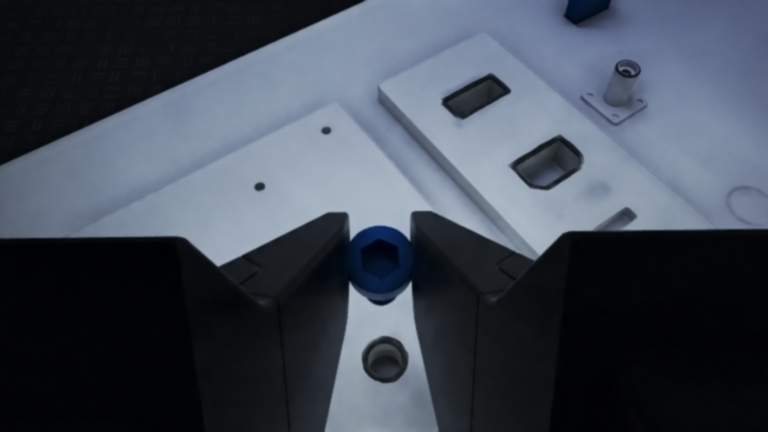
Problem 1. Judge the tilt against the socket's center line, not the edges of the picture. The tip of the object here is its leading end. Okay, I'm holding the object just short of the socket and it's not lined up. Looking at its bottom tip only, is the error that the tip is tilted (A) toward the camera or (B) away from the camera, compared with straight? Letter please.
B
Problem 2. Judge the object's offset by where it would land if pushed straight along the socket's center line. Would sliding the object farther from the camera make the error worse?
Yes
